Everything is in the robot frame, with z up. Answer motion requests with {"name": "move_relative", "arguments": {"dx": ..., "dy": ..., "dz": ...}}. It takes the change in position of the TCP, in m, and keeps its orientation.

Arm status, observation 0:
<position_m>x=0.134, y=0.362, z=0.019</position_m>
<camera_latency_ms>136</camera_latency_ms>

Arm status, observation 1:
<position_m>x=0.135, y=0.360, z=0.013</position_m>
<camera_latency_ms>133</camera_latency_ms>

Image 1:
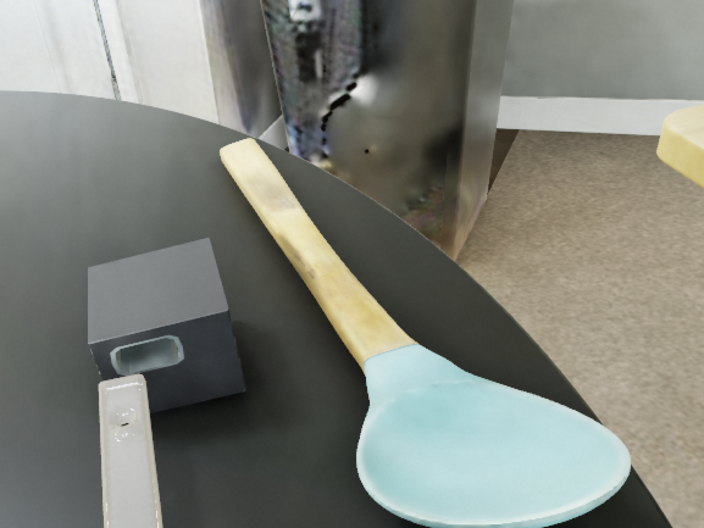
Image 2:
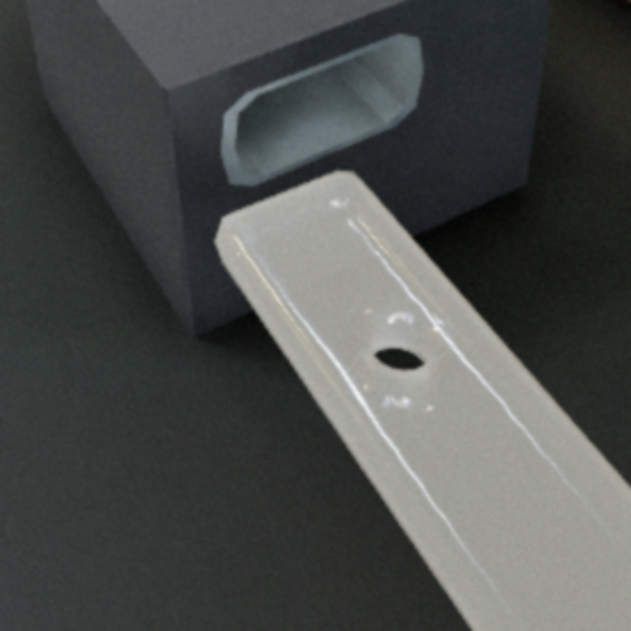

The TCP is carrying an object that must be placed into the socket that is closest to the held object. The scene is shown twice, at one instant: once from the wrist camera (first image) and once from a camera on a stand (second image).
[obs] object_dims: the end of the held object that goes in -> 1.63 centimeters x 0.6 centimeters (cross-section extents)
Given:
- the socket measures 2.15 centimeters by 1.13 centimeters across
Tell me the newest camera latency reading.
133 ms

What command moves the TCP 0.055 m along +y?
{"name": "move_relative", "arguments": {"dx": 0.000, "dy": 0.055, "dz": 0.000}}
